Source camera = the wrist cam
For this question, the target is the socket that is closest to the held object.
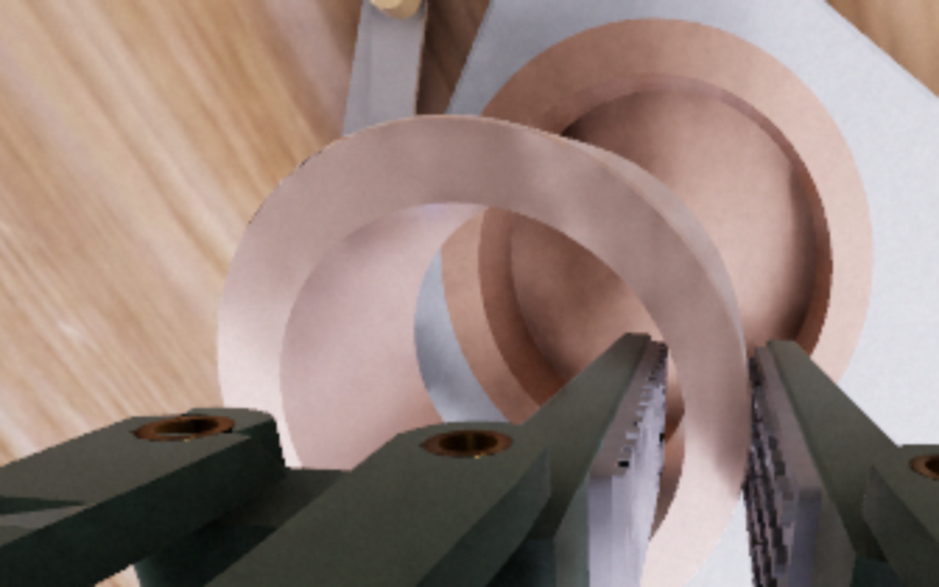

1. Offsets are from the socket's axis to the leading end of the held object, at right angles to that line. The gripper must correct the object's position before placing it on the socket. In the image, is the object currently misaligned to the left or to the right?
To the left

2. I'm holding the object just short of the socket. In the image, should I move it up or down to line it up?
up
